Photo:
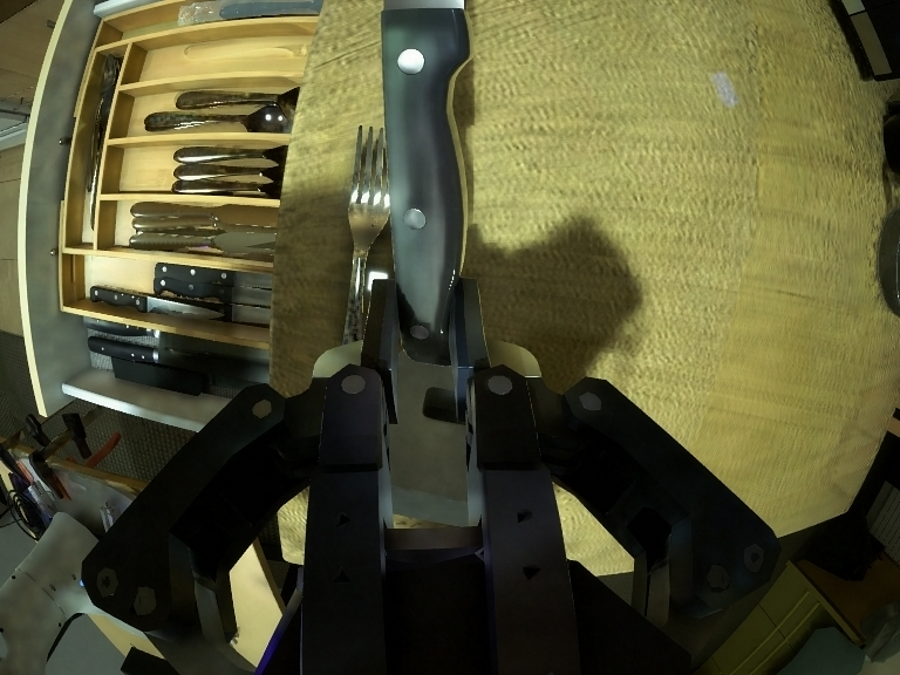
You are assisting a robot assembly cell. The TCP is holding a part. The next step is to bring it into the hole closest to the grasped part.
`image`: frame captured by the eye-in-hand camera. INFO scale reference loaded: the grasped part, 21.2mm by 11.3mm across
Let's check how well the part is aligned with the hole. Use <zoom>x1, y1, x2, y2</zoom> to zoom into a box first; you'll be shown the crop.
<zoom>250, 90, 650, 490</zoom>
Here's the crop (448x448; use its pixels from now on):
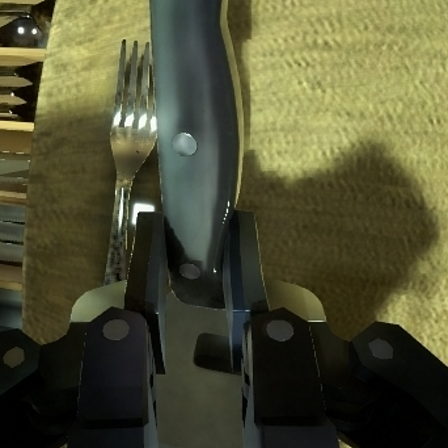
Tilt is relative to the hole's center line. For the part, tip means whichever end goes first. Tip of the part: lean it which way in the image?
Left
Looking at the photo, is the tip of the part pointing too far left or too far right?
It's pointing too far right.
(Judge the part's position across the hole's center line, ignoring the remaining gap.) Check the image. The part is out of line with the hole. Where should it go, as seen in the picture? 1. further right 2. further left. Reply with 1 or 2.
1
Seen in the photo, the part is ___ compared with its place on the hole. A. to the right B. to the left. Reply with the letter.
B
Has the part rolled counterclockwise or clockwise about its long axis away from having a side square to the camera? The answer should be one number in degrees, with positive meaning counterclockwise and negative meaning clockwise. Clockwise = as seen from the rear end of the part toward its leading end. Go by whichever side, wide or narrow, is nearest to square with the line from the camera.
-13.1
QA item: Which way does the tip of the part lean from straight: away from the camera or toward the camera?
The tip leans 3.6° toward the camera.
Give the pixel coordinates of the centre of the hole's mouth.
(228, 354)
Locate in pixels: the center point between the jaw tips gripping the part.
(196, 239)
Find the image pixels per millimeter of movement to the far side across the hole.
2.3
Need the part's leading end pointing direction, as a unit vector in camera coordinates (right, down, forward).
[-0.01, 0.71, 0.70]
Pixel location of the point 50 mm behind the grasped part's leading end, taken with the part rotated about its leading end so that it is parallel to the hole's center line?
(232, 166)
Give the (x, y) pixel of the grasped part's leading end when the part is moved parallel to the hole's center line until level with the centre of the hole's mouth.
(197, 349)
